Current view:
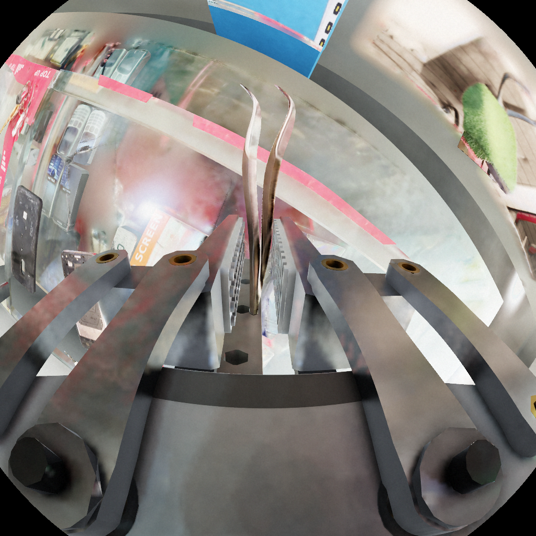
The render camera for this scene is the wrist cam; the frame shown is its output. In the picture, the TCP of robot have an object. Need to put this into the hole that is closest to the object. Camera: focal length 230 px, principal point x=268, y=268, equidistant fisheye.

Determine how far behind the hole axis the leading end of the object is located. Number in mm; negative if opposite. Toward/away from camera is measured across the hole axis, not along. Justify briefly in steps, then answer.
Leading end at x=253, y=312, hole at x=242, y=309
Gap along the axis ≈ 1.3 mm
Pushed straight in, it lands at x=253, y=314
Its miss has a component of 5.0 px toward the viewer
Scale that way ≈ 0.85 px/mm
Offset = 5.0 / 0.85 = 5.9 mm
Answer: -5.9

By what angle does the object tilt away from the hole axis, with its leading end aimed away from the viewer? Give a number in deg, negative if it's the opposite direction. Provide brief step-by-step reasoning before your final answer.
If it were straight, the object would be seen about 60° from end-on
It's seen about 49° from end-on
Its rear end leans 60 - 49 = 11° toward the viewer, so its leading end points away from the viewer
Answer: +11

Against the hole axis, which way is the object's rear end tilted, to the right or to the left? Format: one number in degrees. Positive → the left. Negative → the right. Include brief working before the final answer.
Leading end at x=253, y=312
50 mm back along its center line: x=259, y=228
If it were straight, that would be at x=257, y=224
The difference has a component of 1.8 px to the right
At about 2.08 px/mm, that's 1.8 / 2.08 = 0.9 mm
Its rear end leans asin(0.9 / 50) = 1° that way, so its leading end points to the left
Answer: -1
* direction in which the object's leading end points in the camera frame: [-0.09, 0.87, 0.49]
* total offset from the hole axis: 8.8 mm
